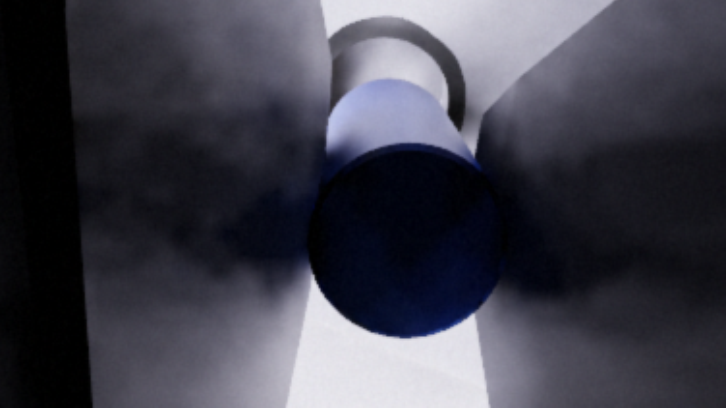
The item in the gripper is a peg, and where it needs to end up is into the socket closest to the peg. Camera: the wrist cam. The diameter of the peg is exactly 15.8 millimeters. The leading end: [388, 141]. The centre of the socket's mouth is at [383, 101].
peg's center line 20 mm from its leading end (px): [395, 172]
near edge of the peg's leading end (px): [379, 78]
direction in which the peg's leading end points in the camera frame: [-0.12, -0.15, 0.98]
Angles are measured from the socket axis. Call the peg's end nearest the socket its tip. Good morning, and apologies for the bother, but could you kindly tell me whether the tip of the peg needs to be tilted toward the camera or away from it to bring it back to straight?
Toward
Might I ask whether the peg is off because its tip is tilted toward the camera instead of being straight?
No
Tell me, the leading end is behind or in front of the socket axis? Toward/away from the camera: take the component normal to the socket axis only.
behind
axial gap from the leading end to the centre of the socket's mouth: 0.8 cm
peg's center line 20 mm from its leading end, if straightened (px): [398, 202]
